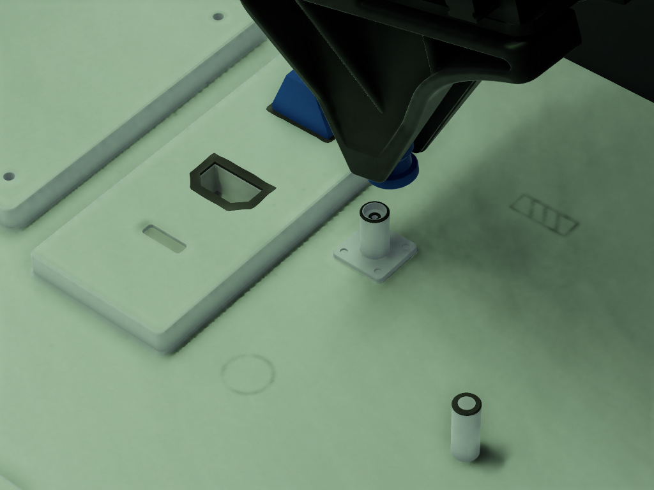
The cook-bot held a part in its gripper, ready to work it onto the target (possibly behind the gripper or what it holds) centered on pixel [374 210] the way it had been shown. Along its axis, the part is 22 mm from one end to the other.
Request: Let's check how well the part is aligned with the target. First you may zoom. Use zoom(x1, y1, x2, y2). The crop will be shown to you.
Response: zoom(340, 140, 460, 260)
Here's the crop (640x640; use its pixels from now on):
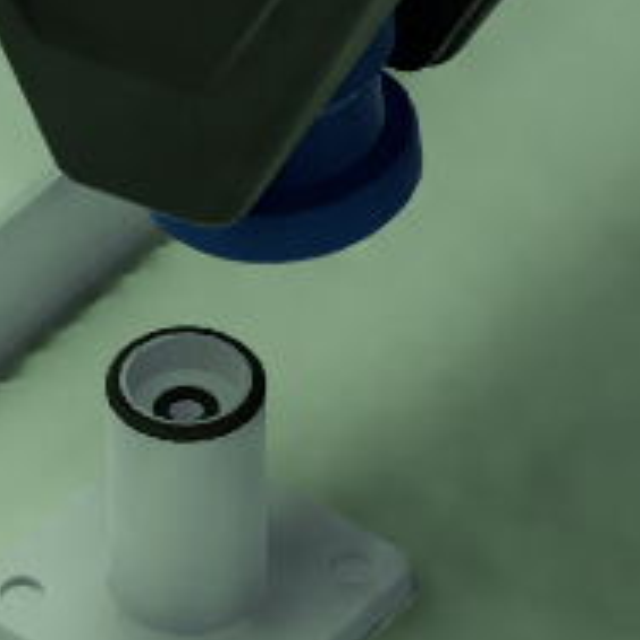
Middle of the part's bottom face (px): (282, 179)
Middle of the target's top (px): (185, 378)
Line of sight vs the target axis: 45°
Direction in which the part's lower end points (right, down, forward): [0.11, 0.76, 0.64]
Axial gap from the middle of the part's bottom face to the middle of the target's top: 8.8 mm
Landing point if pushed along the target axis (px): (282, 300)
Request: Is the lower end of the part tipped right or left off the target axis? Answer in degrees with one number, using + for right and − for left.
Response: 5
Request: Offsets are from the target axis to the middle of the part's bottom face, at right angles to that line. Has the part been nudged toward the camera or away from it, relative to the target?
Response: Away from it
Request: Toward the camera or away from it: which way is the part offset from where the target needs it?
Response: Away
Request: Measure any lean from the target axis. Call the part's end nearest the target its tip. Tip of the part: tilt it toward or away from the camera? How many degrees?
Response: Away, 5°
